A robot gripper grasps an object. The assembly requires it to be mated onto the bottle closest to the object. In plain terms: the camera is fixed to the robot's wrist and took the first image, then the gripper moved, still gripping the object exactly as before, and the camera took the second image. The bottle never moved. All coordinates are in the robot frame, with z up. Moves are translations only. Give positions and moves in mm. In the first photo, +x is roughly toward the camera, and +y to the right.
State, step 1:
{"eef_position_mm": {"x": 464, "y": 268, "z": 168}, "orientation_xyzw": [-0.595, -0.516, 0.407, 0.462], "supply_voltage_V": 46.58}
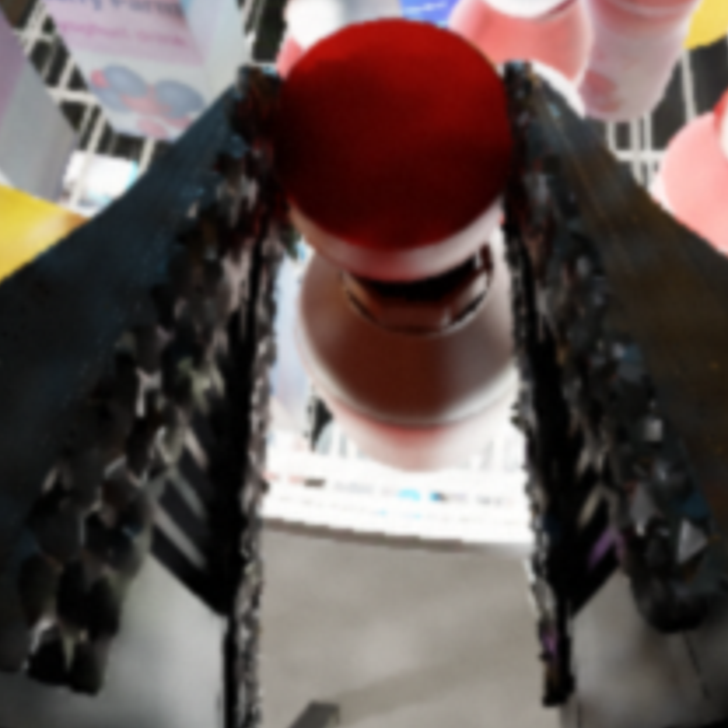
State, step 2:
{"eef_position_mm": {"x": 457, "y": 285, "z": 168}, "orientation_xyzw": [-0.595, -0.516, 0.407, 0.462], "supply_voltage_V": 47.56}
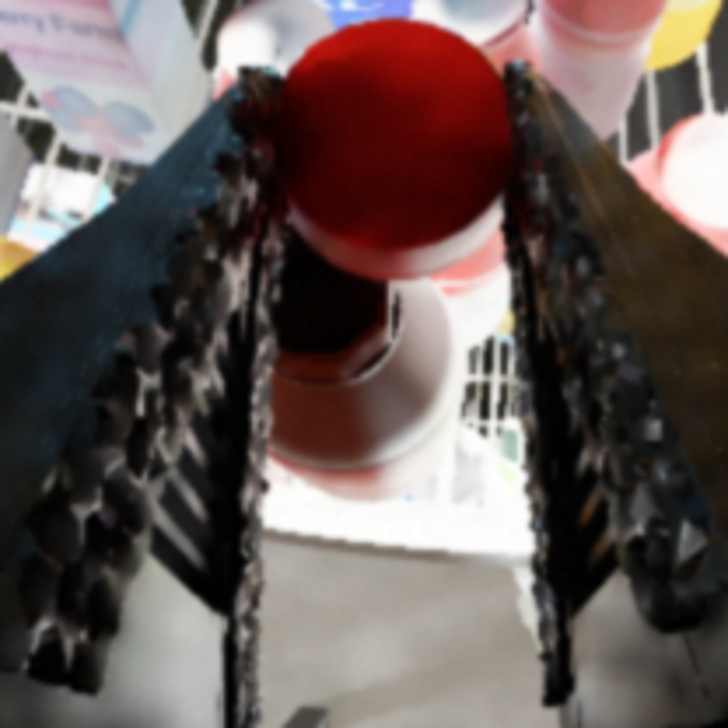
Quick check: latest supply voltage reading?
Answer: 47.56 V
